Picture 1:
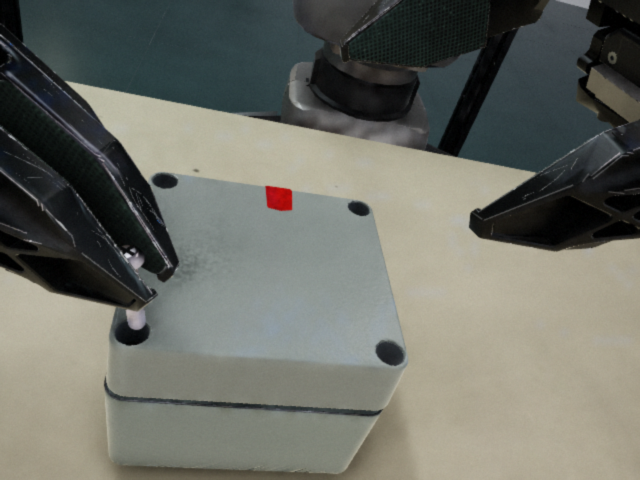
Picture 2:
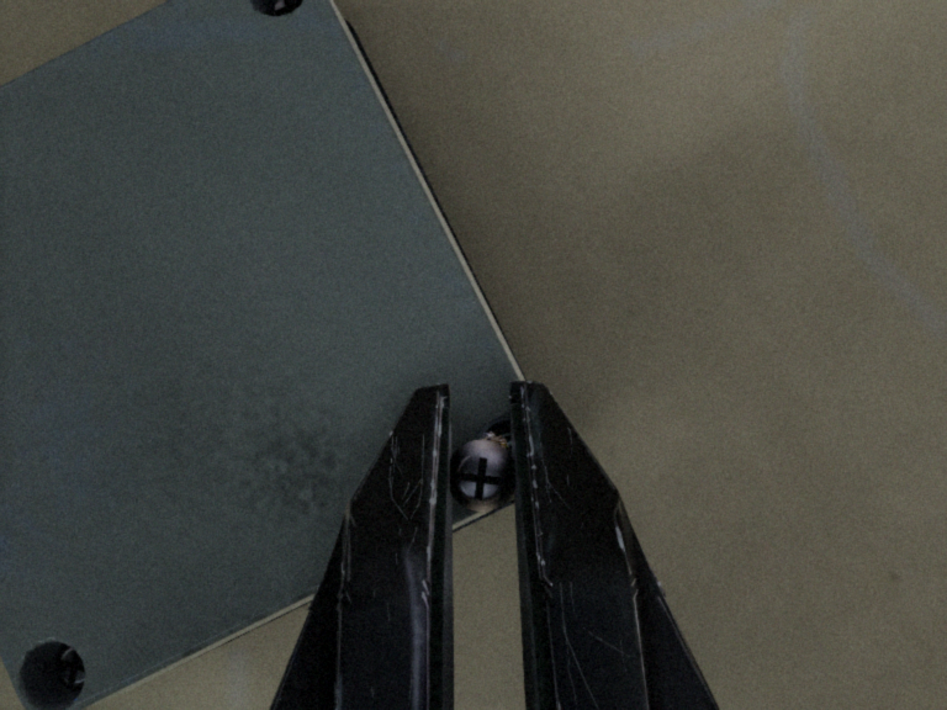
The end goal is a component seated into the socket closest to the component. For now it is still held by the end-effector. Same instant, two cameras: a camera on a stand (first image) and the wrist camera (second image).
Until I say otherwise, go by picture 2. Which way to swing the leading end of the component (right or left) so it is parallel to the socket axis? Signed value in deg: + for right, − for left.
1
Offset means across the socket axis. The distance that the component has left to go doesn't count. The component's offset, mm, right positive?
-2 mm
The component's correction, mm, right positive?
2 mm
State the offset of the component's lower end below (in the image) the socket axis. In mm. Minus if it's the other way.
0
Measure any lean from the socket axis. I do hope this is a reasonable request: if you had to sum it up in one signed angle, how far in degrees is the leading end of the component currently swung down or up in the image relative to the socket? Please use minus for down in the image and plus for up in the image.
+8°
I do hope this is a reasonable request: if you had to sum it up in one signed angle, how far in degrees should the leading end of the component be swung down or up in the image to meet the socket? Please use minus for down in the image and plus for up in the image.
-8°
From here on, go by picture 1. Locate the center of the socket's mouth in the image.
[132, 331]
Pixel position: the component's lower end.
[137, 324]
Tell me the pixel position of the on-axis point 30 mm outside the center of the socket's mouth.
[134, 242]
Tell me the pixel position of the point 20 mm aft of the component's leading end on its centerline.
[128, 264]
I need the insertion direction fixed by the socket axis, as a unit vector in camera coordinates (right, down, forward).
[-0.24, 0.73, 0.64]
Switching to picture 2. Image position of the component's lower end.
[491, 448]
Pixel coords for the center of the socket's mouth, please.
[506, 449]
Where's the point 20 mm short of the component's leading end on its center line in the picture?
[483, 472]
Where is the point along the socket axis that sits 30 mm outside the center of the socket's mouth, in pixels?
[493, 446]
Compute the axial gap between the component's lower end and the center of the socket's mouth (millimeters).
1 mm
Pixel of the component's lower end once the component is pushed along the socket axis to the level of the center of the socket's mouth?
[492, 448]
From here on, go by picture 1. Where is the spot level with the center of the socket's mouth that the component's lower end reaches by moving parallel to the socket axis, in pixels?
[137, 326]
